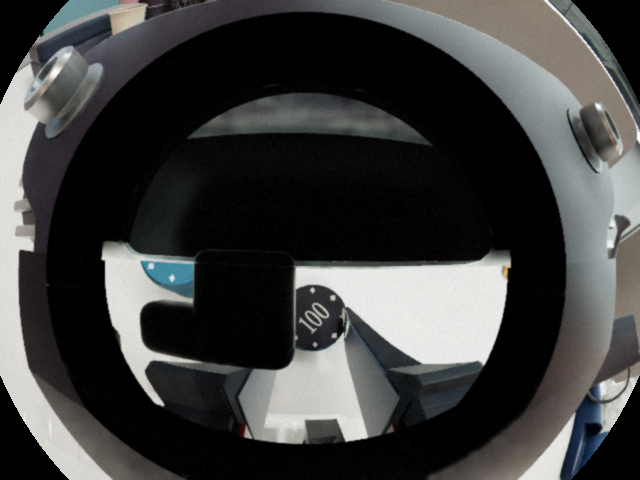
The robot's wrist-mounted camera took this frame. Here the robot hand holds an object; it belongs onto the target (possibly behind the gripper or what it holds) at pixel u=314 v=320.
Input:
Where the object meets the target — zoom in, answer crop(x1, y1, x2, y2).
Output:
crop(240, 260, 360, 380)
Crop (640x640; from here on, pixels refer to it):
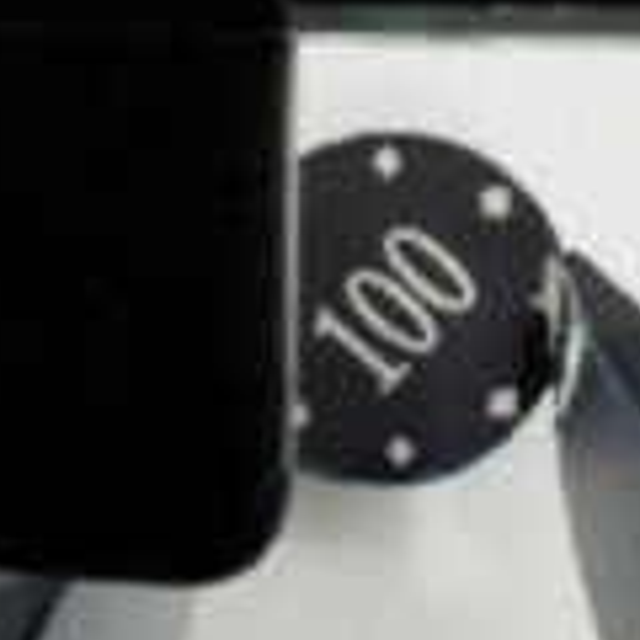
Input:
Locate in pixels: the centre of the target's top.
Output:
(397, 322)
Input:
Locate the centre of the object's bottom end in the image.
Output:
(392, 304)
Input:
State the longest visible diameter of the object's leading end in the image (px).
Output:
352 px
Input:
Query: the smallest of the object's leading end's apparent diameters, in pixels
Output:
335 px
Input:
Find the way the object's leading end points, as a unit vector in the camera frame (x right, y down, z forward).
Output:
[-0.06, 0.10, 0.99]
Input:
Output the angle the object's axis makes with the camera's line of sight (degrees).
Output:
13 degrees
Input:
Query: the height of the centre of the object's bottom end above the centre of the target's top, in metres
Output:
0.0095 m
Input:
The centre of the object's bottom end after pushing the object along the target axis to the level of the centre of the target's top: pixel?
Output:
(367, 319)
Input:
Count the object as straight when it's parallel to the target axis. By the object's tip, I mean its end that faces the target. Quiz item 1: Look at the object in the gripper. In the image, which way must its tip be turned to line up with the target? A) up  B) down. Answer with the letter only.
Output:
B
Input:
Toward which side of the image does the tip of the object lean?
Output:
Right
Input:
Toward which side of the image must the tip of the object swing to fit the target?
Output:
Left
